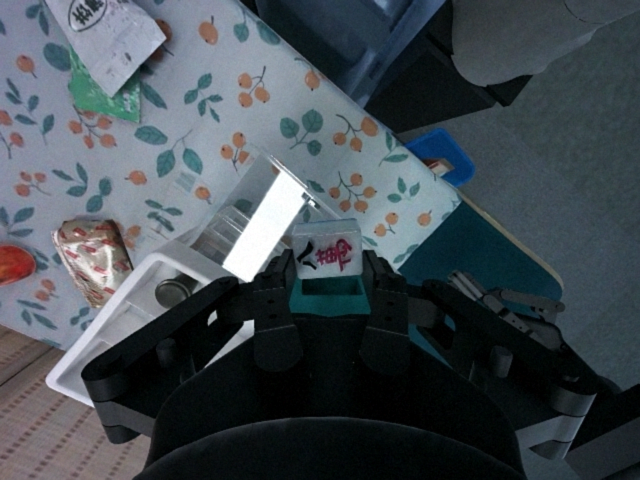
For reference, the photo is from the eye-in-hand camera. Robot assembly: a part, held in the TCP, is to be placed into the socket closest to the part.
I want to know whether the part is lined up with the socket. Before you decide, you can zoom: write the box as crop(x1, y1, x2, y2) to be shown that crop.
crop(240, 210, 420, 390)
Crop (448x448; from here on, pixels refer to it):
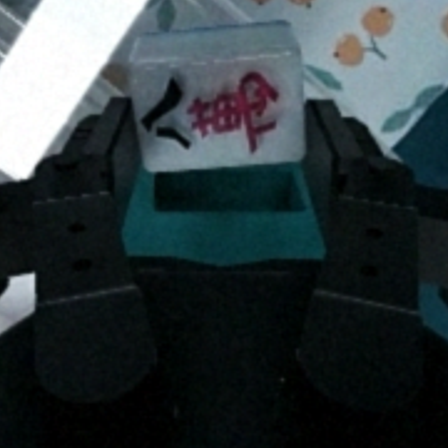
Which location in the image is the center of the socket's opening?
(226, 190)
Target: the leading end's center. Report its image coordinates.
(224, 148)
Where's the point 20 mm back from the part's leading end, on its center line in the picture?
(217, 84)
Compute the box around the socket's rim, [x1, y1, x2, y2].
[152, 170, 307, 212]
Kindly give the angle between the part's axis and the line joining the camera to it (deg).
59
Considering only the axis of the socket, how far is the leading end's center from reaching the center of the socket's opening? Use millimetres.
26 mm
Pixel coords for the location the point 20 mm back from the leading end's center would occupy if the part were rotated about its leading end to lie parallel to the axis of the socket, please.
(227, 82)
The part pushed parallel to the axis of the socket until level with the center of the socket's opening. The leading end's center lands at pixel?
(220, 226)
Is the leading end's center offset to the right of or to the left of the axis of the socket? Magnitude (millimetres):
1 mm left
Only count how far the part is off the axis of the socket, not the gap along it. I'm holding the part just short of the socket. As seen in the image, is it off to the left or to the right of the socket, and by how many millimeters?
To the left, 1 mm
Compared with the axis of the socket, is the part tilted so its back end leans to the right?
No
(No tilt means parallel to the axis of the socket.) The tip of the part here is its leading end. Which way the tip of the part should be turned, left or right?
It should be turned to the left.
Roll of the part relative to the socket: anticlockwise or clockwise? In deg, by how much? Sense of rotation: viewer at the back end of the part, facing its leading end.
4° clockwise
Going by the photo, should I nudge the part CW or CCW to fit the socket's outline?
Nudge it 4° CCW.
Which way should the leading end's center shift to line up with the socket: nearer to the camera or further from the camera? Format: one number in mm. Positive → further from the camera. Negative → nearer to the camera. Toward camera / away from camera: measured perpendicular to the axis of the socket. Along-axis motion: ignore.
21
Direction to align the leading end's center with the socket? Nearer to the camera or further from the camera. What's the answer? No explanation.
Further
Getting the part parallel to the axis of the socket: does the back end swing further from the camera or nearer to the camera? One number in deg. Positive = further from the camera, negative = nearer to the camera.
5
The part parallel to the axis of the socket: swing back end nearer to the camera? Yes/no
No
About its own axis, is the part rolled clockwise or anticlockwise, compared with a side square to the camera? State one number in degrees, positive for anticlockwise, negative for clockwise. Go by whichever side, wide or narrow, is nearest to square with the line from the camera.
-3
